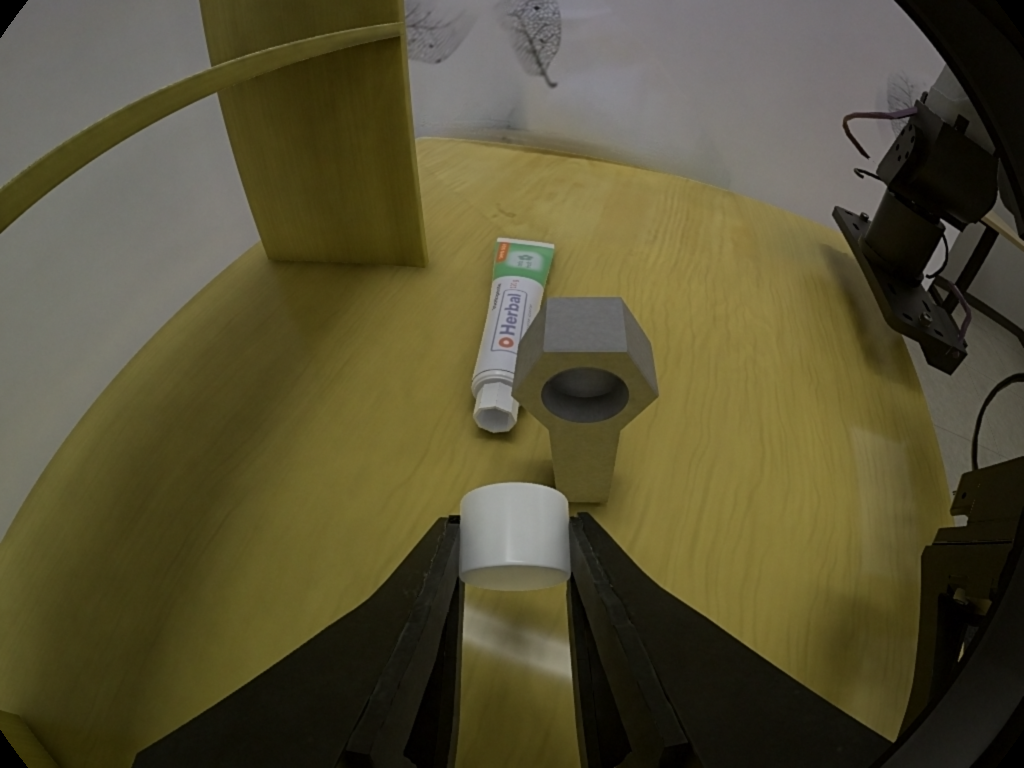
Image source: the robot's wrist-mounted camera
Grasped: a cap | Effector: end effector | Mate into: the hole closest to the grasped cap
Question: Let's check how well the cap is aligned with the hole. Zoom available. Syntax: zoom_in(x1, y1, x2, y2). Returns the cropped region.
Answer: zoom_in(320, 320, 710, 710)
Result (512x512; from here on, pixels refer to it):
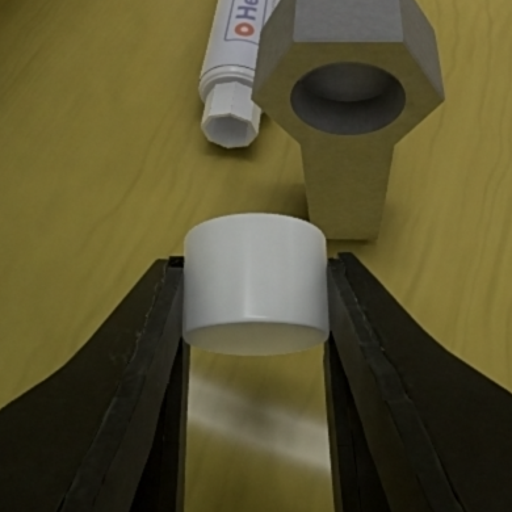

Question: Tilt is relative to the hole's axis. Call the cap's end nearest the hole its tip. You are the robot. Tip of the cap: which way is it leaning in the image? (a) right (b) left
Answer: b

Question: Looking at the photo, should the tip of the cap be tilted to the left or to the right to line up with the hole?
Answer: To the right.

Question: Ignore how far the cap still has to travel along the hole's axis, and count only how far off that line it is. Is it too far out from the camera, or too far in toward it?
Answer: Too far in toward the camera, 7.3 mm.

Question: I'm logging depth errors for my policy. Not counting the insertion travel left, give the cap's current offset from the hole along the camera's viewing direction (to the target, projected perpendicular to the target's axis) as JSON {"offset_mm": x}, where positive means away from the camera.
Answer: {"offset_mm": -7.3}

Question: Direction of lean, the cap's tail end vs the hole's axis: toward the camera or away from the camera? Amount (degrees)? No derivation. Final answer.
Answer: 0°

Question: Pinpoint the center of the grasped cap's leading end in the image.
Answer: (255, 243)

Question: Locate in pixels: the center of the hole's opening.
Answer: (348, 101)

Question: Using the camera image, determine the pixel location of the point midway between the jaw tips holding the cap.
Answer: (255, 283)

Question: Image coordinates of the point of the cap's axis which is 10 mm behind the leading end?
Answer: (255, 295)

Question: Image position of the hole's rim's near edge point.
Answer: (353, 61)

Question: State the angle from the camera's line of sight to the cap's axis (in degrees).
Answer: 66°

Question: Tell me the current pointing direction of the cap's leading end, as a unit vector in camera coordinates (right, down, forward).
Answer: [0.00, -0.76, 0.65]

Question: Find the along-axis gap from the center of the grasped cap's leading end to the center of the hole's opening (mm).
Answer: 39.9 mm

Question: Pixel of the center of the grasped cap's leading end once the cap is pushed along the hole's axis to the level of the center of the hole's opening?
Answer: (274, 76)

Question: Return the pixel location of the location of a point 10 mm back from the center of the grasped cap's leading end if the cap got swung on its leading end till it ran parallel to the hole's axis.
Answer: (248, 295)
